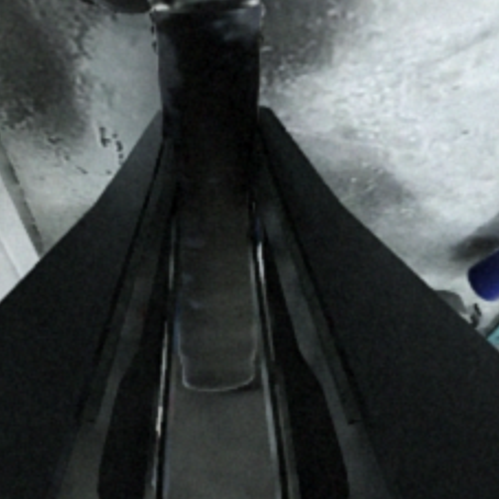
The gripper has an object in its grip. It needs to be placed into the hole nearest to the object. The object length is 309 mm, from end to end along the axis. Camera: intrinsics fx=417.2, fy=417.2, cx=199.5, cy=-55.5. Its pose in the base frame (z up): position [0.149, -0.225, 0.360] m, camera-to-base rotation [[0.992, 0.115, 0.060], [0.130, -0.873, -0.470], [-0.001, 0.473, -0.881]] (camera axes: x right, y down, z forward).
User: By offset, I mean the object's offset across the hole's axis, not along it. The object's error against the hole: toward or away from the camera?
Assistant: Toward
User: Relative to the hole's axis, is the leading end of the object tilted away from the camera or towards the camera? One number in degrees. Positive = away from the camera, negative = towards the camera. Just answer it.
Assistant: -4
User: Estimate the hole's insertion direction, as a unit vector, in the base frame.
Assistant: [0.14, -0.99, 0.00]
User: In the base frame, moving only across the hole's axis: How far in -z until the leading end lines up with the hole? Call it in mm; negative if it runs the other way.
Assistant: 7.2
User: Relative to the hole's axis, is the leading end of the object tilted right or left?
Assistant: Right
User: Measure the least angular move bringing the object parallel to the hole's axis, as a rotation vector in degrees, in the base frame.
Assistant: [4, 1, -1]
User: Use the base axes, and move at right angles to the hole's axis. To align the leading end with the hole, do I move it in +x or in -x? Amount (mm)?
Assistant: 8.6 mm +x
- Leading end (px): (218, 379)
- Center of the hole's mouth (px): (244, 366)
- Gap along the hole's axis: 14.8 mm
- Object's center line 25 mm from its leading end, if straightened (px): (219, 342)
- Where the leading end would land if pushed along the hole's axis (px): (218, 398)
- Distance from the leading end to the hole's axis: 11.3 mm
